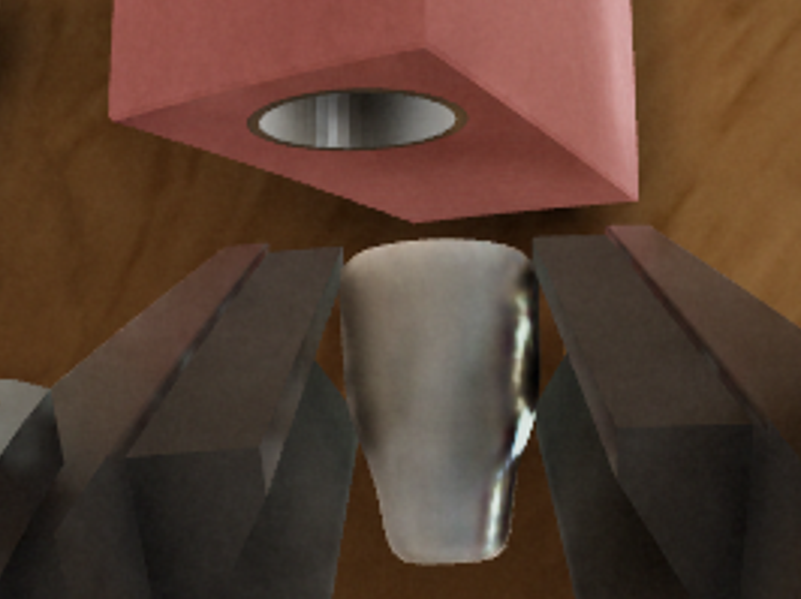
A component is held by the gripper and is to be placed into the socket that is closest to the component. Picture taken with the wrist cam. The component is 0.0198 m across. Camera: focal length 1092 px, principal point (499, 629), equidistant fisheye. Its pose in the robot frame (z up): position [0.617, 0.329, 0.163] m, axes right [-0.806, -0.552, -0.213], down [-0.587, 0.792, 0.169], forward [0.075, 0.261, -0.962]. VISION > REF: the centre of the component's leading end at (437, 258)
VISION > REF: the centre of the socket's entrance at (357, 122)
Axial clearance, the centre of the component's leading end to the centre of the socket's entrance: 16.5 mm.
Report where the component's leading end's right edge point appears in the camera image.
(535, 258)
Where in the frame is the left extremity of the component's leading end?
(339, 261)
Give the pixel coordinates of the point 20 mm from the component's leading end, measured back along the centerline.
(441, 458)
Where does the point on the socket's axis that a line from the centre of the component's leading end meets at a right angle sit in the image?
(359, 271)
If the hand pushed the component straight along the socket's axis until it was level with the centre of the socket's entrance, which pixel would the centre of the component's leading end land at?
(435, 102)
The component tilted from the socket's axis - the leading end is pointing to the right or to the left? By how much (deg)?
0 deg
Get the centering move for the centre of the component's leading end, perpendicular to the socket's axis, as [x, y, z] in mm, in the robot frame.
[7.8, 5.6, -3.6]
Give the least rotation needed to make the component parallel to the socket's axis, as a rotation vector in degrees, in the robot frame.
[-3, -2, -1]
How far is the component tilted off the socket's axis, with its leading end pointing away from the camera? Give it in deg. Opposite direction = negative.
4
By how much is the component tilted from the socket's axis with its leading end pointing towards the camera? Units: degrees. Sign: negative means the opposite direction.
-4
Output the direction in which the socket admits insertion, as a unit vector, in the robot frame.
[0.58, -0.81, 0.00]
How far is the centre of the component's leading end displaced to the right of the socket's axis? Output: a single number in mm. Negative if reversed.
8
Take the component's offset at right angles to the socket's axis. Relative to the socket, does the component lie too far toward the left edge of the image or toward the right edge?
It lies too far toward the right edge.
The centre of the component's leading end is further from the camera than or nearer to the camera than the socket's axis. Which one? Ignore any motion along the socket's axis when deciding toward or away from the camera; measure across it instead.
Nearer
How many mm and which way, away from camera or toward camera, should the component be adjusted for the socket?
6 mm away from the camera.
